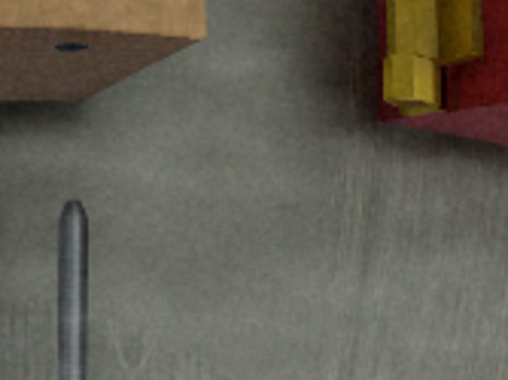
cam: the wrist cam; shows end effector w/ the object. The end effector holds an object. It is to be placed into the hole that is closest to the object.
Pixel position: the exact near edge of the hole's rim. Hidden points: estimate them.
[71, 43]
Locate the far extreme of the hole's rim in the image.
[71, 51]
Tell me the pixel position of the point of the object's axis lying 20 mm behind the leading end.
[72, 297]
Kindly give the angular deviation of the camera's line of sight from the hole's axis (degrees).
77
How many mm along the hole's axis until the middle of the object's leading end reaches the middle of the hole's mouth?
32 mm
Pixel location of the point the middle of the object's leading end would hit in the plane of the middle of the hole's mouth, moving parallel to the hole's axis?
[71, 47]
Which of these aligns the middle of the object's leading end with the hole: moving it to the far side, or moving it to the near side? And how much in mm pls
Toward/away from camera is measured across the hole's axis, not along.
Unclear from this view: probably between 8 mm to the near side and 5 mm to the far side. A closer look or another angle would help.
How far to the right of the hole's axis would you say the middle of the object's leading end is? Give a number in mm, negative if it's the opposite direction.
0
